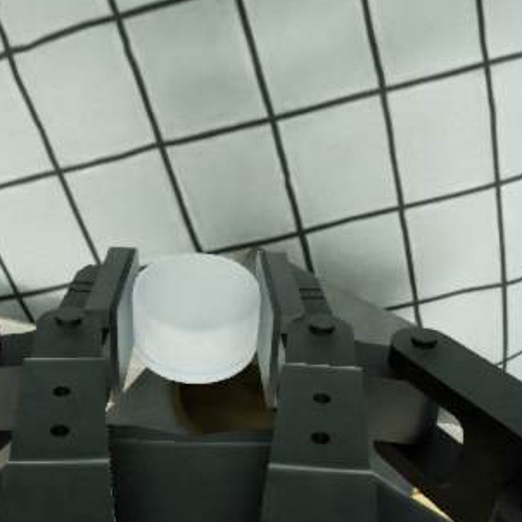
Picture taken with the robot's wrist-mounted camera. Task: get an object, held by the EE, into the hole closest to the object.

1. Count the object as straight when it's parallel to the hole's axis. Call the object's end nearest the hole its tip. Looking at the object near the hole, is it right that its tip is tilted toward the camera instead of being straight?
No
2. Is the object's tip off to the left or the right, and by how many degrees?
The right, 14°
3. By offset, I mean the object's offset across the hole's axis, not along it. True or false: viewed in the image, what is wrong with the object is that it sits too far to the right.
False
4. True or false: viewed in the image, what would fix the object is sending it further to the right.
True
